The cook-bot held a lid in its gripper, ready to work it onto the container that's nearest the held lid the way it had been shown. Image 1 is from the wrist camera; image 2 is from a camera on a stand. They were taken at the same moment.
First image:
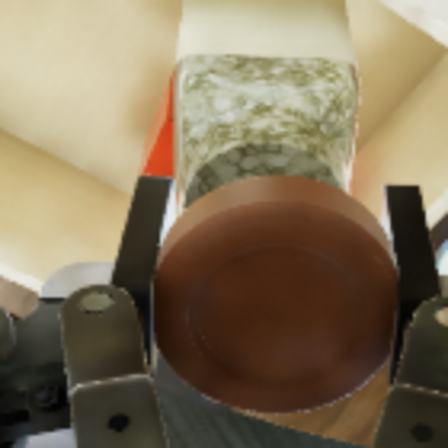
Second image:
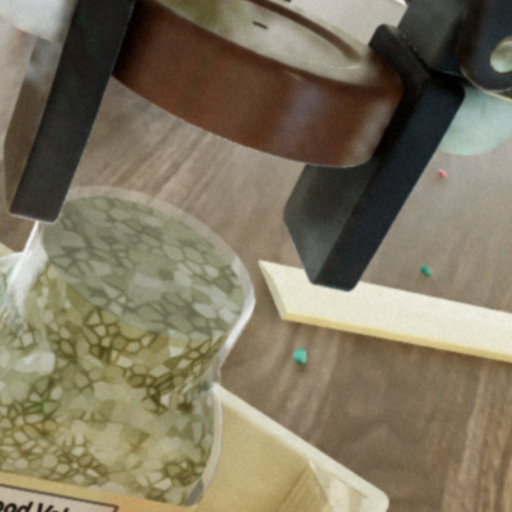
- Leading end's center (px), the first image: (275, 281)
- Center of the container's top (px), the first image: (264, 214)
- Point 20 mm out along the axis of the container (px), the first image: (263, 276)
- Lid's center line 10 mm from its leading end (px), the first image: (276, 312)
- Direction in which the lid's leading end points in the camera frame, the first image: [0.00, -0.48, 0.88]
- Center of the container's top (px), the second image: (149, 256)
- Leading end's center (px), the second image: (230, 93)
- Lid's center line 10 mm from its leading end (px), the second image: (257, 30)
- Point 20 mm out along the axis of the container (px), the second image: (201, 153)
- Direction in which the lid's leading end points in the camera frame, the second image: [-0.36, 0.83, 0.43]
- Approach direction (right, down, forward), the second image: [-0.38, 0.75, 0.54]
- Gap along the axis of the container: 27.8 mm
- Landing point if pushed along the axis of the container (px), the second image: (157, 238)
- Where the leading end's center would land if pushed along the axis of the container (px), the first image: (275, 192)

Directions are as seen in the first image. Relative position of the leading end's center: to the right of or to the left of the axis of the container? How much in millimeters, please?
Right, 2.3 mm

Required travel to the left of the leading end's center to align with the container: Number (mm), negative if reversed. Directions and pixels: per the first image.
+2.3

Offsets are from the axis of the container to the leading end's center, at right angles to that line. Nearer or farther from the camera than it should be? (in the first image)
nearer

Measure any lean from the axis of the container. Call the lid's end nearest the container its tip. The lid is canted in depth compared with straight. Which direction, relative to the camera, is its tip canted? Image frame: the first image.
Away from the camera

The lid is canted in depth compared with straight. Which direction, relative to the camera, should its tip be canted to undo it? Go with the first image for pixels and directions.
Toward the camera

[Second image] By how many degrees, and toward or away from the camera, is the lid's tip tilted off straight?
7 degrees, toward the camera.
